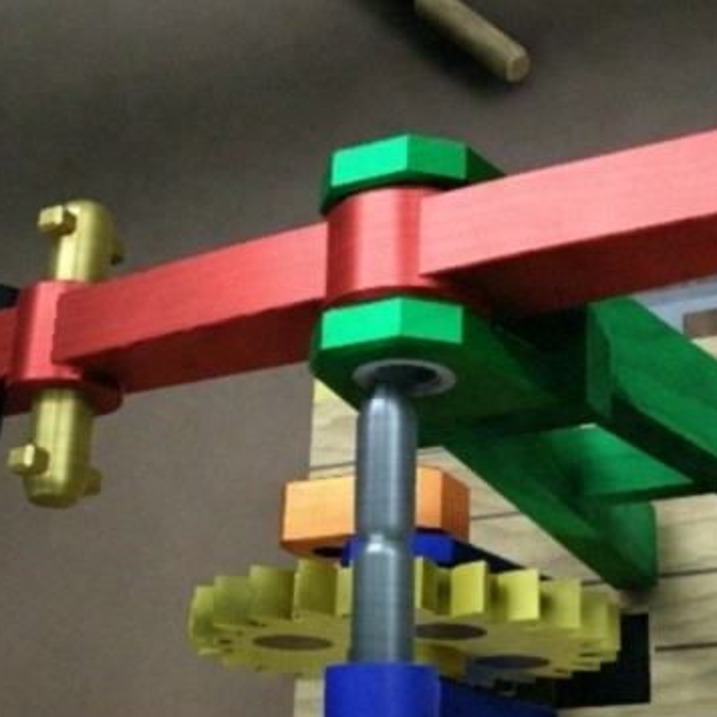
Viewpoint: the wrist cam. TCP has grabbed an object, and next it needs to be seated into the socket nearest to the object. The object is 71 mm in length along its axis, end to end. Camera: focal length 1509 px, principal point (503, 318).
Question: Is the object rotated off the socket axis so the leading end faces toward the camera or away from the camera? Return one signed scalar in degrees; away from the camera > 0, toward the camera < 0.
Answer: -5.8

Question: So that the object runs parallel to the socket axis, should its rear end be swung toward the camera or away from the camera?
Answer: toward

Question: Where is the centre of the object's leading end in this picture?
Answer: (387, 387)

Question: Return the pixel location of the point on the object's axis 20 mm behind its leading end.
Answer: (384, 562)

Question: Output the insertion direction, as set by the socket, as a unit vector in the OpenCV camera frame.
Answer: [0.01, -0.92, 0.39]

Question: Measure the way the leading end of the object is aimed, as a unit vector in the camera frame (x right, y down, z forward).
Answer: [0.00, -0.96, 0.29]

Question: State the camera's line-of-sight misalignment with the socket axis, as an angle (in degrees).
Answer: 69.3

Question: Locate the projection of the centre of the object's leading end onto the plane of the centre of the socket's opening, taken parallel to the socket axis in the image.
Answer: (387, 377)

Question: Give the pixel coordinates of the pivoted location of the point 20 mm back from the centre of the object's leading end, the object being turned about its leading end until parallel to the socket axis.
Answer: (380, 558)

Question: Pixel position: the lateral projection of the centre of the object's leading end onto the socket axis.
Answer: (404, 387)
